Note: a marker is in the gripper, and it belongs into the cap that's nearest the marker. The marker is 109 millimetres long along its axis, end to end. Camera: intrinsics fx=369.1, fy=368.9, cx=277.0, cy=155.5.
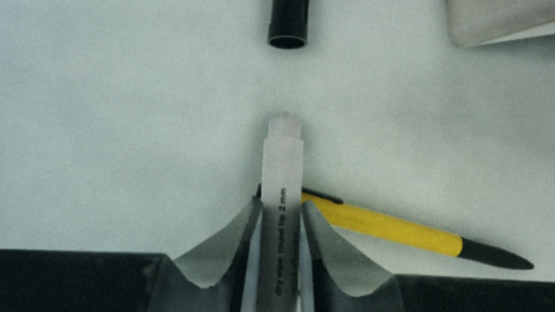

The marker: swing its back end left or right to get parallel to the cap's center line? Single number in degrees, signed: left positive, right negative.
0
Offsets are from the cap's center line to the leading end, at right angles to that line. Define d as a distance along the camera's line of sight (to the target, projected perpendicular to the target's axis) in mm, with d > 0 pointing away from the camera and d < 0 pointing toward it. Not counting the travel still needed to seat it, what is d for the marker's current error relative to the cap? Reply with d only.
5
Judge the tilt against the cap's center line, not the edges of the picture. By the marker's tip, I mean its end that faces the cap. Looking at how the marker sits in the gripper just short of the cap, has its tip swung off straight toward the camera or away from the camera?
Its tip has swung 13° away from the camera.
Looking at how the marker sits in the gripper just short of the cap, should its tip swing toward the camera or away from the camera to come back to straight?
Its tip should swing 13° toward the camera.
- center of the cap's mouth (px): (287, 43)
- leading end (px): (285, 111)
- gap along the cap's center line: 27 mm
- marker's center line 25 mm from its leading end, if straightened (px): (283, 171)
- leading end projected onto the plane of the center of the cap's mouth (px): (288, 46)
